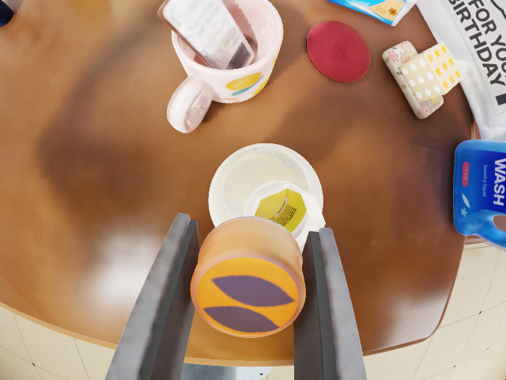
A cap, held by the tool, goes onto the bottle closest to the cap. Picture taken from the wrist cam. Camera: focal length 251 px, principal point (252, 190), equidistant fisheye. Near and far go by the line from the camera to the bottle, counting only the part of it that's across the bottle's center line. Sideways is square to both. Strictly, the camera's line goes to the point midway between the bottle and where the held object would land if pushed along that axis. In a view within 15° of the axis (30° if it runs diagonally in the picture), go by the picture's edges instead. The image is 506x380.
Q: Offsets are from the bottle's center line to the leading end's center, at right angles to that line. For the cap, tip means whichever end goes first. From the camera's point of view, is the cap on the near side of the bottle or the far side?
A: The far side.
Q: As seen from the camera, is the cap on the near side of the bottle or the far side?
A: far
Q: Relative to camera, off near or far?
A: Far
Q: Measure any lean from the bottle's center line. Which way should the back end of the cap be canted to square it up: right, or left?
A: It should be canted right.
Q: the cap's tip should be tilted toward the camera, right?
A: no
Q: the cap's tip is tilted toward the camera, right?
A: yes
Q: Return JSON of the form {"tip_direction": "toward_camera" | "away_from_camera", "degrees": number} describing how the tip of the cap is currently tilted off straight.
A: {"tip_direction": "toward_camera", "degrees": 5}
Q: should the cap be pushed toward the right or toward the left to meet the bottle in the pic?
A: toward the right
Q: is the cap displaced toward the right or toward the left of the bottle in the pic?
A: toward the left
